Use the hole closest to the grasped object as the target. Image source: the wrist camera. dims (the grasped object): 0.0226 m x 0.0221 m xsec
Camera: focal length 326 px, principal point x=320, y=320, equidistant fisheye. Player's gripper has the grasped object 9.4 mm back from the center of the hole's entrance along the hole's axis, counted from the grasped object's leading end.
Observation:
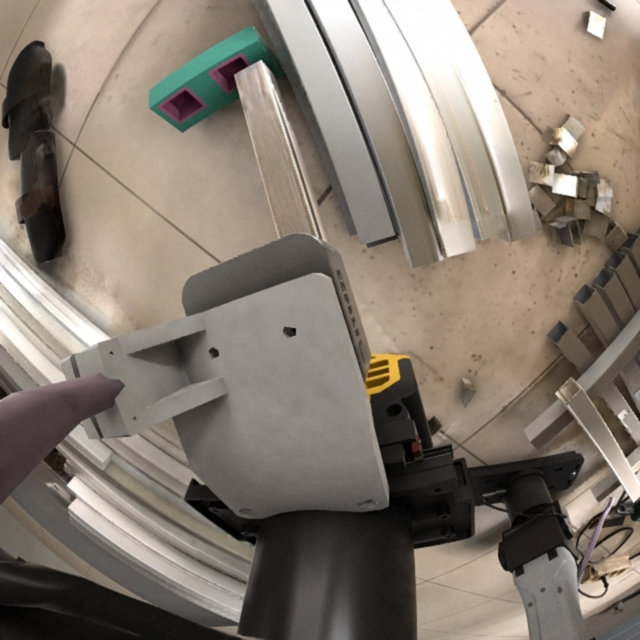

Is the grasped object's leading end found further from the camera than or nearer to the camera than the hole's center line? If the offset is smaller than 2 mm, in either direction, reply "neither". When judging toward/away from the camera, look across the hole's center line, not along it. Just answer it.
neither

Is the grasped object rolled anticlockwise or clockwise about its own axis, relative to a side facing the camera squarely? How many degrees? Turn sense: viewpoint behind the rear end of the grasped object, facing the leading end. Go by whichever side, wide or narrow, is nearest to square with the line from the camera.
17° anticlockwise

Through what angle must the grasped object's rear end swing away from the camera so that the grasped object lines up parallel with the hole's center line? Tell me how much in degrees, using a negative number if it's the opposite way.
-7

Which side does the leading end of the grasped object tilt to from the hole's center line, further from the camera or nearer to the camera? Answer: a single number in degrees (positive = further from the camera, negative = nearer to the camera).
-7
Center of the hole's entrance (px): x=234, y=74
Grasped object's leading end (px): x=254, y=75
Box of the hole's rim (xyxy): [212, 56, 255, 90]
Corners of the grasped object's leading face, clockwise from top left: x=233, y=74, x=261, y=59, x=275, y=76, x=249, y=90
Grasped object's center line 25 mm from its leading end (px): x=261, y=98
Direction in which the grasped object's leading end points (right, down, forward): [-0.28, -0.96, 0.01]
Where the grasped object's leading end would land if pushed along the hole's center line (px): x=252, y=68
